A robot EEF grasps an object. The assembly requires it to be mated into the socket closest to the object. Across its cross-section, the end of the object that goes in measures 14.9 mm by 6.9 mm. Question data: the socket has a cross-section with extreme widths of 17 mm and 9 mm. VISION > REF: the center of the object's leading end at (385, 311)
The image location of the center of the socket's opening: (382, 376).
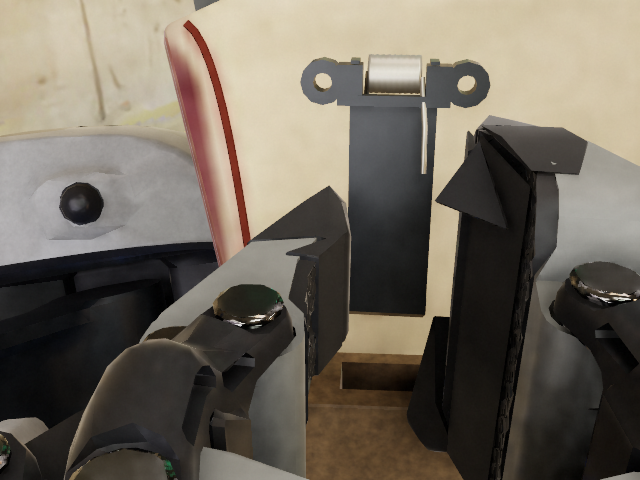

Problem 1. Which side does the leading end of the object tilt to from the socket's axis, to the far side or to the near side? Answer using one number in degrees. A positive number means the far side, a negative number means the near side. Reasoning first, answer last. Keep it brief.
If it were straight, the object would be seen about 58° from end-on
It's seen about 63° from end-on
Its rear end leans 63 - 58 = 5° to the far side, so its leading end points to the near side
Final answer: -5

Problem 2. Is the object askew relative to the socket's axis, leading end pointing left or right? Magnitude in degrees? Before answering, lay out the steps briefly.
Leading end at (385, 311)
30 mm back along its center line: (391, 161)
If it were straight, that would be at (389, 166)
The difference has a component of 1.7 px right
At about 5.66 px/mm, that's 1.7 / 5.66 = 0.3 mm
Its rear end leans asin(0.3 / 30) = 1° that way, so its leading end points left
Final answer: left, 1°

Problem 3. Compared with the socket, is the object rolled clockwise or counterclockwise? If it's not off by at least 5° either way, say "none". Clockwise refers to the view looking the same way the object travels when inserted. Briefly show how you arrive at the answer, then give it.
Across its leading end, its midline runs from (347, 309) to (424, 313)
Matched to the socket, that would run from (347, 310) to (424, 313)
So it's rolled about 1° clockwise
Final answer: none
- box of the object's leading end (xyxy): [346, 302, 424, 321]
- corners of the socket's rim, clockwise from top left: (342, 361), (423, 364), (425, 392), (339, 388)
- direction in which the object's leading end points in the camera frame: [0.00, 0.93, 0.37]
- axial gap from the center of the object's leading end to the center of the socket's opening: 15.7 mm
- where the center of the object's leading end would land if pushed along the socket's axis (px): (383, 377)
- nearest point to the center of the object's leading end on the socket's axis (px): (384, 311)
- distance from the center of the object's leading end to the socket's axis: 0.3 mm
